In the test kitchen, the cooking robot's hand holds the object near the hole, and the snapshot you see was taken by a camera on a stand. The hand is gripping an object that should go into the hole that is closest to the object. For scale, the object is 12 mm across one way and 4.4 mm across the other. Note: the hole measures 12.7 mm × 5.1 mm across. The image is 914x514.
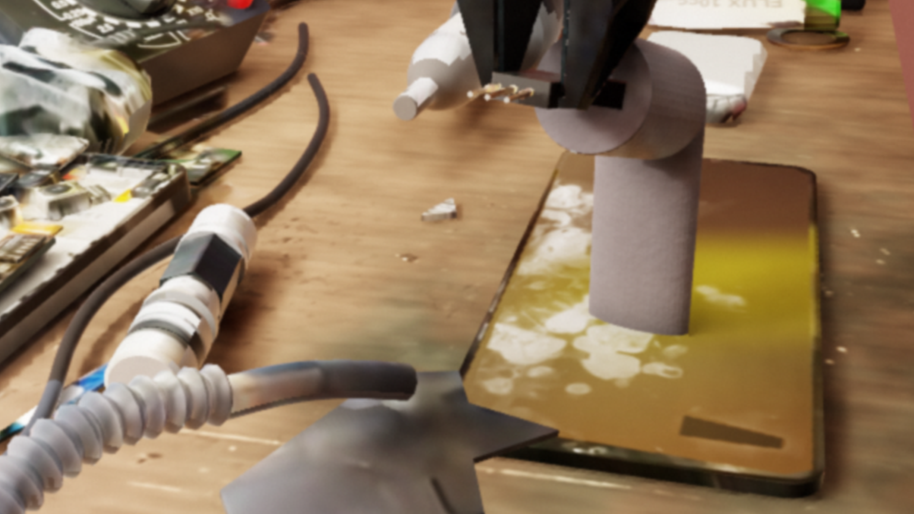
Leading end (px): [562, 86]
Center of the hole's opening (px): [590, 90]
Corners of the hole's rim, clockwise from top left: [560, 71], [626, 81], [621, 109], [556, 99]
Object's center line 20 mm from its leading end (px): [516, 92]
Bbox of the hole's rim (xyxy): [556, 71, 626, 109]
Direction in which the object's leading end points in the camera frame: [0.46, -0.15, 0.88]
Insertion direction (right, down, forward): [0.45, -0.04, 0.89]
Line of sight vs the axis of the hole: 20.5°
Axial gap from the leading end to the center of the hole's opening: 5.1 mm
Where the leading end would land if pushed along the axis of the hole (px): [572, 88]
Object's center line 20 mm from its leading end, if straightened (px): [517, 78]

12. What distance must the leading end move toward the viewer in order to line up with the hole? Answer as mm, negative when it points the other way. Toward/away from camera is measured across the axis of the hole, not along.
3.5

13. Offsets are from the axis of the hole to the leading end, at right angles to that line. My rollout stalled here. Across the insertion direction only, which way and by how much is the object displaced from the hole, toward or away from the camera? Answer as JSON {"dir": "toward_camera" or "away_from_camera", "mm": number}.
{"dir": "away_from_camera", "mm": 3.5}

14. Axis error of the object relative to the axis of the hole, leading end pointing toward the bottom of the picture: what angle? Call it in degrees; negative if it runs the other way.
-6.5
